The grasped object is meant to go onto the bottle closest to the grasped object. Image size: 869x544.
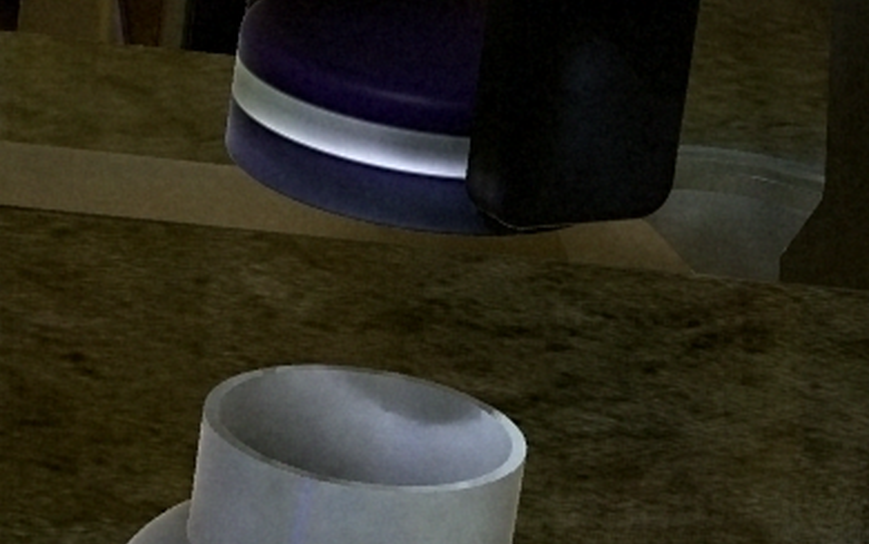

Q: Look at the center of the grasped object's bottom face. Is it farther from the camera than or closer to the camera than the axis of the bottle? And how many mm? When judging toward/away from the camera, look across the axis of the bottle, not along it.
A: 1 mm farther
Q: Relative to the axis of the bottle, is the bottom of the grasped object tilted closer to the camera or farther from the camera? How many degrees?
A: 0°
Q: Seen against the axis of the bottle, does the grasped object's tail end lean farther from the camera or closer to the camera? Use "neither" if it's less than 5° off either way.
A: neither
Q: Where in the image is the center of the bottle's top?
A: (365, 426)
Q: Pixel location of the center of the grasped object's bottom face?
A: (419, 169)
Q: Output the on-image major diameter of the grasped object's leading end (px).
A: 391
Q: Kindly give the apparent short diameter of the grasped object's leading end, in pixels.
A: 123
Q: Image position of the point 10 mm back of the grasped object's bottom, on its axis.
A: (432, 76)
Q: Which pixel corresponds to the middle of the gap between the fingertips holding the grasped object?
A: (448, 148)
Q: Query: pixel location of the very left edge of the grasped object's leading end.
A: (225, 141)
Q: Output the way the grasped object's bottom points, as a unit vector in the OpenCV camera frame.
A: [-0.15, 0.92, 0.37]
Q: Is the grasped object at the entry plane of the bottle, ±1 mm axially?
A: No
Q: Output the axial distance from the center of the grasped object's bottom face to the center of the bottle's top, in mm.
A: 28
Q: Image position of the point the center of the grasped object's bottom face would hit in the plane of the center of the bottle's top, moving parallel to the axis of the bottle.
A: (382, 424)
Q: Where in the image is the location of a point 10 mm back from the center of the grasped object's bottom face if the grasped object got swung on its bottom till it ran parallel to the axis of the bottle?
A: (433, 76)
